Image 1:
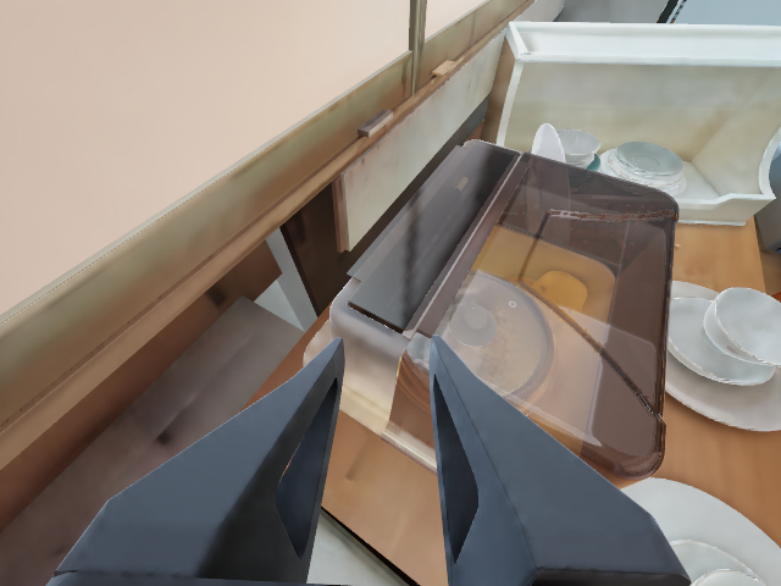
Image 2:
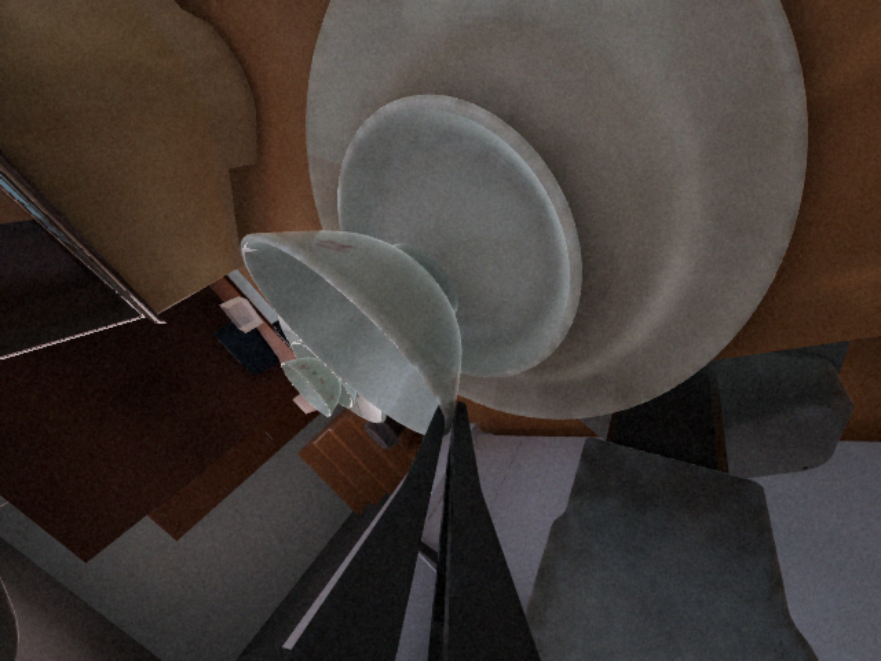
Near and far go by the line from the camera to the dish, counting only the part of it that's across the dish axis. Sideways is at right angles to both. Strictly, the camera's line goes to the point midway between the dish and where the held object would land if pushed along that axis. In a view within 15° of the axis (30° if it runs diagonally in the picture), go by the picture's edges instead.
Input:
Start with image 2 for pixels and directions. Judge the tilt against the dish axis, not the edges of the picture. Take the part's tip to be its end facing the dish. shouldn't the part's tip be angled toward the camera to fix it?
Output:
no
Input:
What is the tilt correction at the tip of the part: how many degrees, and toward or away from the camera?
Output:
5.8° away from the camera
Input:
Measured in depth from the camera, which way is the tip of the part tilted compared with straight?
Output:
Toward the camera
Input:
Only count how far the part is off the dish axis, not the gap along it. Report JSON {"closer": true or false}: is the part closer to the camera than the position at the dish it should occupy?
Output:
{"closer": false}
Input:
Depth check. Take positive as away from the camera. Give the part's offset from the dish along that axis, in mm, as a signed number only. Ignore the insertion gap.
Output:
+6
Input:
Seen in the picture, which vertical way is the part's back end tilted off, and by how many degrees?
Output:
Down, 4.5°
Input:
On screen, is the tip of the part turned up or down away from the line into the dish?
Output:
up
